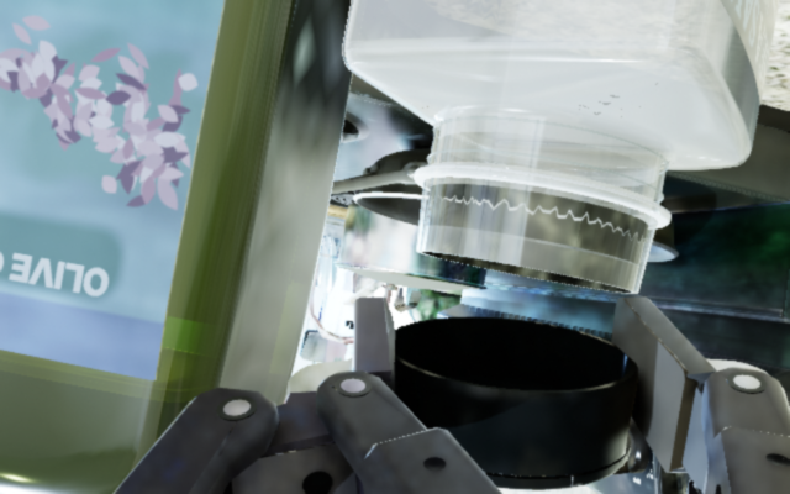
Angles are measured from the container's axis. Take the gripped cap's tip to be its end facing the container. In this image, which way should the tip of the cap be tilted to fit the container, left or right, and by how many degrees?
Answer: Right, 5.1 degrees
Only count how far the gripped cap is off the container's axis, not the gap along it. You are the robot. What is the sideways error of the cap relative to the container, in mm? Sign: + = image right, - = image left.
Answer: -0.6 mm
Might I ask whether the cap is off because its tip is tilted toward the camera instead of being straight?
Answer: Yes
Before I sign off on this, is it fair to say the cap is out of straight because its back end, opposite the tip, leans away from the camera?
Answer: Yes
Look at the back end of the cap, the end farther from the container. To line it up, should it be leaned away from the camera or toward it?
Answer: Toward it
